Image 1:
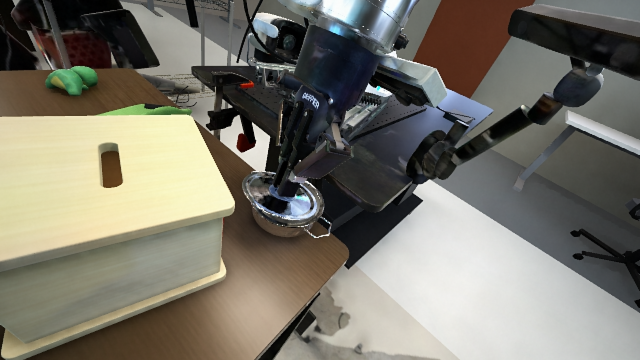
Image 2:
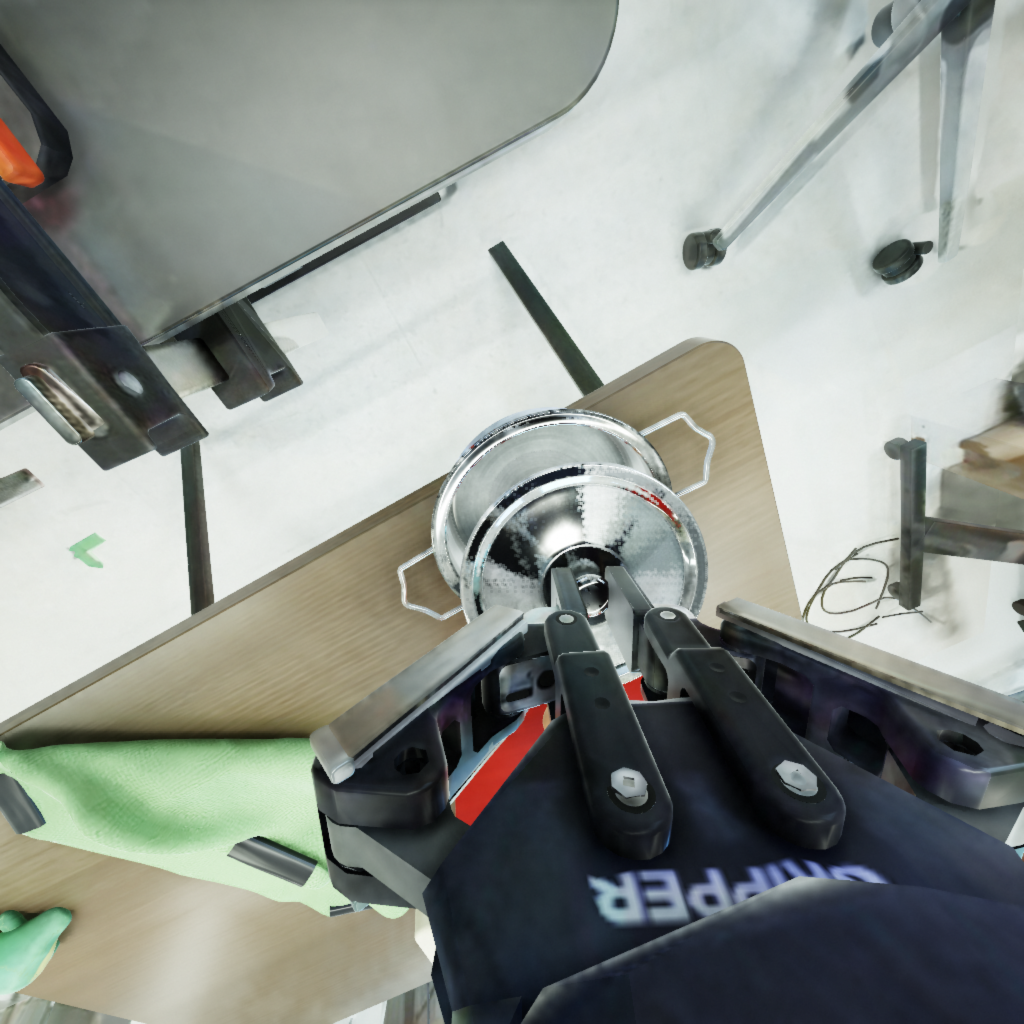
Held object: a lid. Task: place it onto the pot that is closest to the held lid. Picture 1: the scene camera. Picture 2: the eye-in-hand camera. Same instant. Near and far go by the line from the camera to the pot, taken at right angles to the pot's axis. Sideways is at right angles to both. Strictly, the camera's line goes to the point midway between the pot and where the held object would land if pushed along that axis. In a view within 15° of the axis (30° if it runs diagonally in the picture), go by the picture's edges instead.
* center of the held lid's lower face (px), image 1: [281, 194]
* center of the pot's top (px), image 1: [288, 197]
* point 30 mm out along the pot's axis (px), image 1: [293, 180]
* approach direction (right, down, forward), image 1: [-0.27, 0.75, 0.60]
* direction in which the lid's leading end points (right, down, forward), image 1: [-0.41, 0.82, 0.41]
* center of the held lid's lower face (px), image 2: [583, 583]
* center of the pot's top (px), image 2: [556, 532]
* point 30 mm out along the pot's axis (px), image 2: [577, 575]
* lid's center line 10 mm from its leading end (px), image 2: [589, 594]
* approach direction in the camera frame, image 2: [-0.15, -0.46, 0.87]
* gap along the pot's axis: 0.0148 m
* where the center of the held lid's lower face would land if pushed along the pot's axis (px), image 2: [573, 562]
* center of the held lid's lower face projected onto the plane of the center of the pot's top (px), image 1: [279, 203]
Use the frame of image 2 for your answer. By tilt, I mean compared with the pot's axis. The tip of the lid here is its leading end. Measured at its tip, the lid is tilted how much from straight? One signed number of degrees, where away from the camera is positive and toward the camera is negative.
+14°
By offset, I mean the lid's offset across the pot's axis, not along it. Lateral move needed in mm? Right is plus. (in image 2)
-0.9 mm
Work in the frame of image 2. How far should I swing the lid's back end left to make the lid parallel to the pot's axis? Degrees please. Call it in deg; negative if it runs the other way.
-1
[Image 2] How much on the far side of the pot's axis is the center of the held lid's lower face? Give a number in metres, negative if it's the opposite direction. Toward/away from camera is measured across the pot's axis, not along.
0.0176
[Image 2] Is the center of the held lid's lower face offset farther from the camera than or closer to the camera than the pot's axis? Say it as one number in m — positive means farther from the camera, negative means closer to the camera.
0.0176
